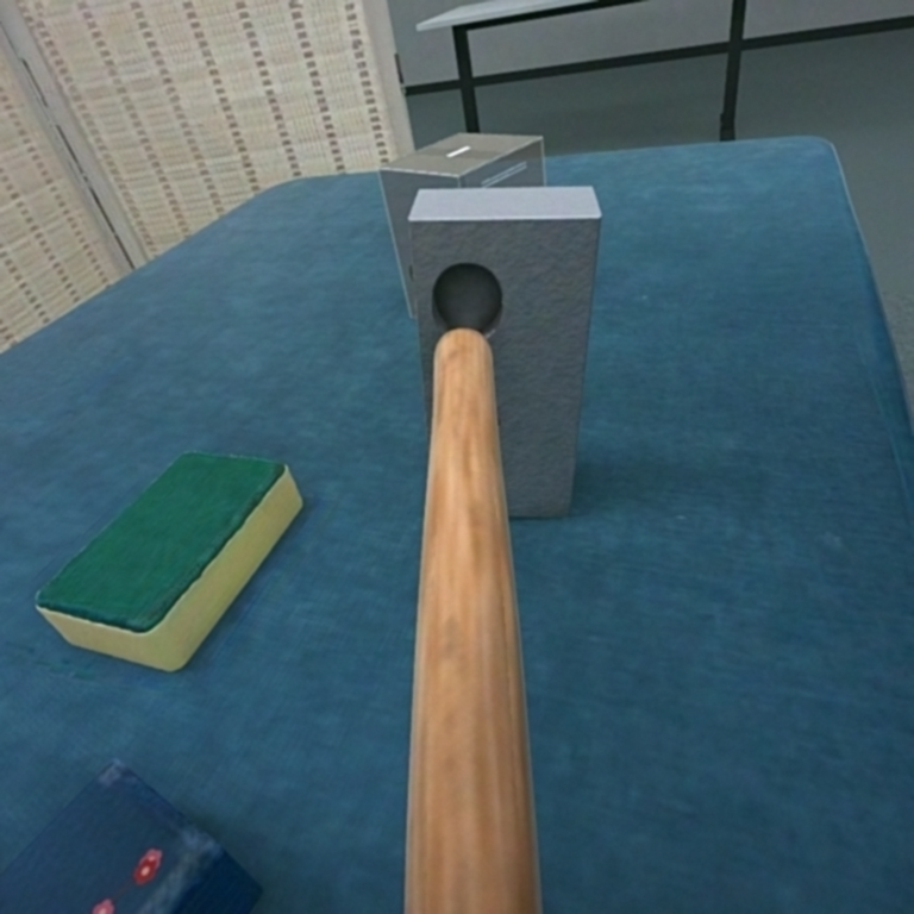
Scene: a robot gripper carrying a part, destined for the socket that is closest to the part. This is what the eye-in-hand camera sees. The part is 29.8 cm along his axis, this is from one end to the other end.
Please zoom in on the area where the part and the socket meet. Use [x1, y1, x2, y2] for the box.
[200, 200, 590, 590]
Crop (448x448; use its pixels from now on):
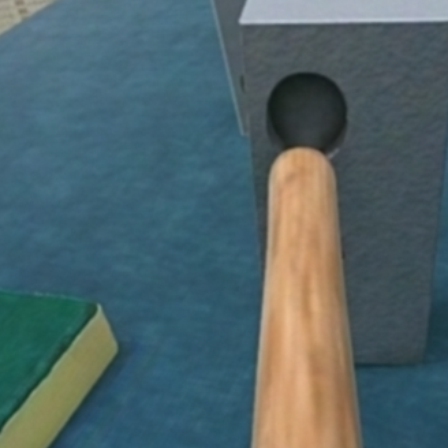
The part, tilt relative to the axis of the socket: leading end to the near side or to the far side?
far side
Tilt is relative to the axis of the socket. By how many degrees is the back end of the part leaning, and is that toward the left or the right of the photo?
3°, toward the right.
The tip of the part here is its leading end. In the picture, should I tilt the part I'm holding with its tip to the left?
No
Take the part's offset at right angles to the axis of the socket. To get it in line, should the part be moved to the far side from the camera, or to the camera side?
To the camera side, 11.0 mm.
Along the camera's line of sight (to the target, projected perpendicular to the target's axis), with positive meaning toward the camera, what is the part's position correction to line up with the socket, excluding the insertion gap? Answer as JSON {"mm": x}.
{"mm": 11.0}
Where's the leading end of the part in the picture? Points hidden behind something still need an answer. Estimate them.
(302, 185)
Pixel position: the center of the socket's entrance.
(306, 120)
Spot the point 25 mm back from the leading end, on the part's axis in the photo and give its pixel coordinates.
(302, 223)
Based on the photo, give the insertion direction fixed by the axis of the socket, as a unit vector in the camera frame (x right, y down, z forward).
[0.07, -0.63, 0.77]
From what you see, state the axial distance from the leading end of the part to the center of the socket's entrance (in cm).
2.24 cm
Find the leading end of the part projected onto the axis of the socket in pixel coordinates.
(302, 153)
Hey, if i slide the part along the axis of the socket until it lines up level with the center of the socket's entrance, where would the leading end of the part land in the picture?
(306, 151)
